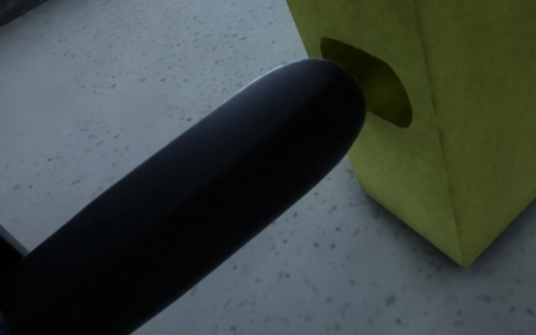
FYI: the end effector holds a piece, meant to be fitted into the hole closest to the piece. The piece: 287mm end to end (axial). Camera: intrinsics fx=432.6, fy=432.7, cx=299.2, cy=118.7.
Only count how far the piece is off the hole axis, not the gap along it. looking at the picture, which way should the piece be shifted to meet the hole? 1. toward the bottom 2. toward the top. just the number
1
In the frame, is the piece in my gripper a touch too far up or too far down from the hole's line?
up
